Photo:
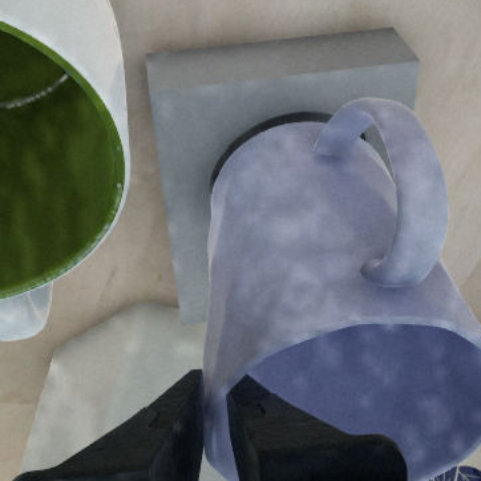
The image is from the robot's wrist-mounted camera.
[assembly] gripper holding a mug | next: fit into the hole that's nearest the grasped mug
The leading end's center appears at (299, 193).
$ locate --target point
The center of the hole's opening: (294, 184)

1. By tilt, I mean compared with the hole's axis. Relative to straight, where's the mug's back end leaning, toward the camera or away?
It's leaning toward the camera.

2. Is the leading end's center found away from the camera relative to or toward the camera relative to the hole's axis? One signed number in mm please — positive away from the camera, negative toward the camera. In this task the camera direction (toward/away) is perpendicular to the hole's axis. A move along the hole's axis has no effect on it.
-6

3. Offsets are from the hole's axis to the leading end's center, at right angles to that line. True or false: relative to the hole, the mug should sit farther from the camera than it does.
True

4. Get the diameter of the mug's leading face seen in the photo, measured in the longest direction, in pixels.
171 px

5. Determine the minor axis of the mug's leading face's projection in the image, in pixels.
132 px

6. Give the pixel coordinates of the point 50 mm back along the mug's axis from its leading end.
(323, 286)

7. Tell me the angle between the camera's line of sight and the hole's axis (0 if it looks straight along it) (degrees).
42°

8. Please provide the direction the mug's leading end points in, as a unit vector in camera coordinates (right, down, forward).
[-0.12, -0.55, 0.83]

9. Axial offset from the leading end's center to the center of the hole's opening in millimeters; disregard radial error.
13 mm

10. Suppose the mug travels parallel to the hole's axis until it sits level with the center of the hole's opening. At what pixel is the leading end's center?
(291, 173)

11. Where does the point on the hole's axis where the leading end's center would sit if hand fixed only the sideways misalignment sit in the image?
(302, 204)
